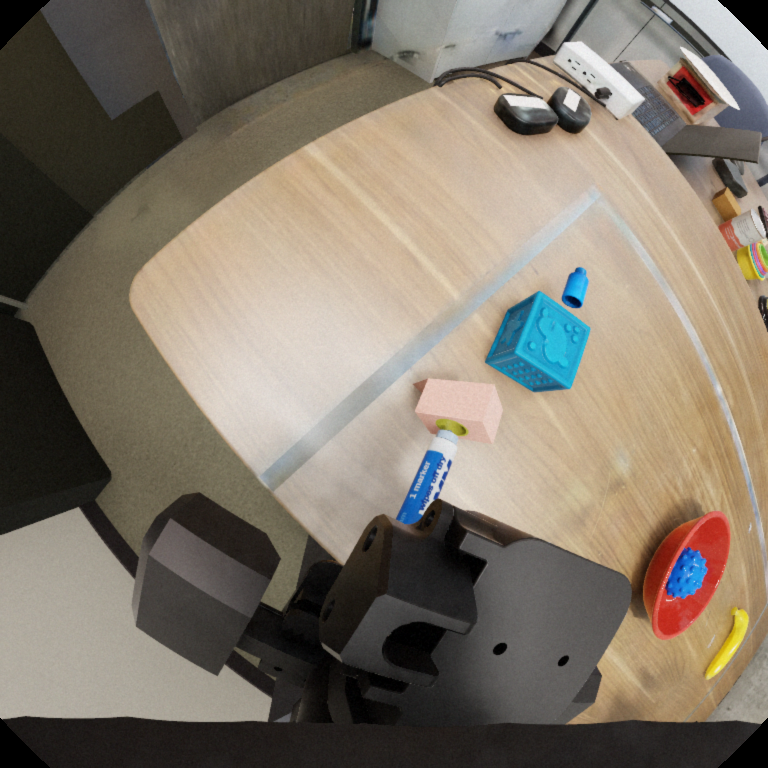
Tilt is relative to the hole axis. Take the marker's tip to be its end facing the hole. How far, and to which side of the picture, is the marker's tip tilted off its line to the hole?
2° to the right
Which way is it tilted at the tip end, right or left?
right
